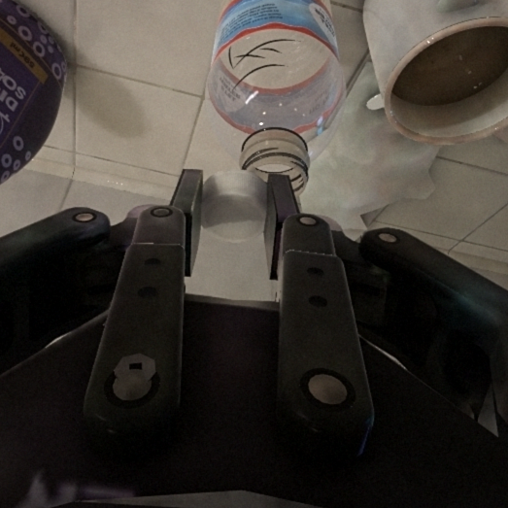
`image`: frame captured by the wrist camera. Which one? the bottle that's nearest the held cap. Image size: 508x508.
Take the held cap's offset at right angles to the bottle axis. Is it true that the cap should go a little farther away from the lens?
No
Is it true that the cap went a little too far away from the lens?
Yes
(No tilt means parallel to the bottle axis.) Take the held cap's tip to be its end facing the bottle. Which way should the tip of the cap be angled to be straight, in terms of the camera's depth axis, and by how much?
Toward the camera, 8°
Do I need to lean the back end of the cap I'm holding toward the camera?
No.
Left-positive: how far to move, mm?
-14 mm
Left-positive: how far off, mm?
14 mm
